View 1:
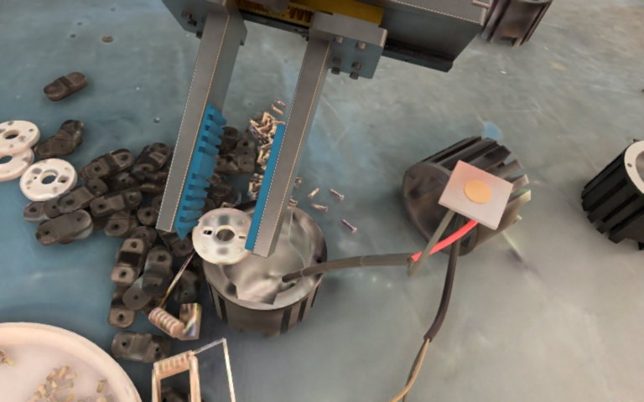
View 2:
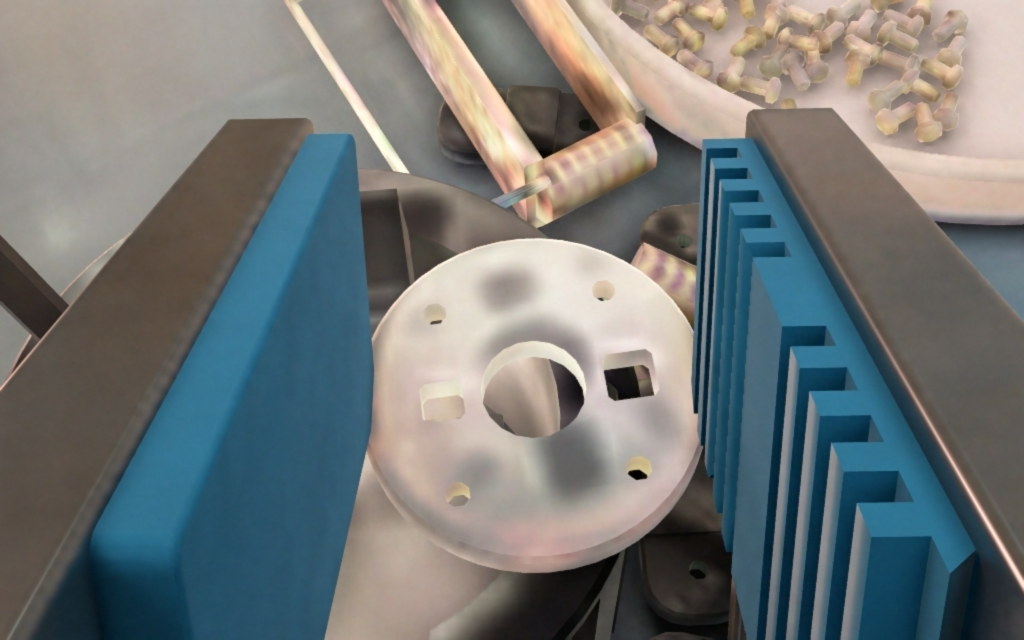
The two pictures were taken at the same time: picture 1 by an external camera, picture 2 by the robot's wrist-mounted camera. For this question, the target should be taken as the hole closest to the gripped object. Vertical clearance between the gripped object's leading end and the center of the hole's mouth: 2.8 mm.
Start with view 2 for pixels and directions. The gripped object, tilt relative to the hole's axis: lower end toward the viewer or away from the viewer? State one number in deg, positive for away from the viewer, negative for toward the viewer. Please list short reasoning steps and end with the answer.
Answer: If it were straight, the gripped object would be seen about 28° from end-on
It's seen about 23° from end-on
Its tail end leans 28 - 23 = 5° toward the viewer, so its lower end points away from the viewer
Answer: 5

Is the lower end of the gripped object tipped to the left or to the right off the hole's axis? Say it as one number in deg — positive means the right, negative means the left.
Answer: 2

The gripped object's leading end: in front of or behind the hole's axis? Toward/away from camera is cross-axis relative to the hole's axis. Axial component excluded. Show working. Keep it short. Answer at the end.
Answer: View 2: lower end at [533, 403], hole at [313, 421]
View 1: lower end at [225, 236], hole at [266, 250]
Let g be the gap along the axis, d the offset away from view 2's camera, and s the offset to the right in view 2
s ≈ 16.7 mm
In view 2 it looks -4.1 mm out along the axis: 0.48 g + 0.86 d - 0.16 s = -4.1
In view 1 it looks 5.0 mm out along the axis: 0.44 g - 0.9 d + 0.06 s = 5.0
Solving: g = 2.7 mm, d = -3.1 mm
Answer: in front
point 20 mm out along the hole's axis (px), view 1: [267, 226]
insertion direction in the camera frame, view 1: [-0.13, 0.54, 0.84]
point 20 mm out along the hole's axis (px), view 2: [263, 277]
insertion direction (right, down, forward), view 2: [0.02, 0.53, 0.85]
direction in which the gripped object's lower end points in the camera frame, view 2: [0.03, 0.45, 0.89]
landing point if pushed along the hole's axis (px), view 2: [533, 420]
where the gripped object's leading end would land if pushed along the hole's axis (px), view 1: [226, 240]
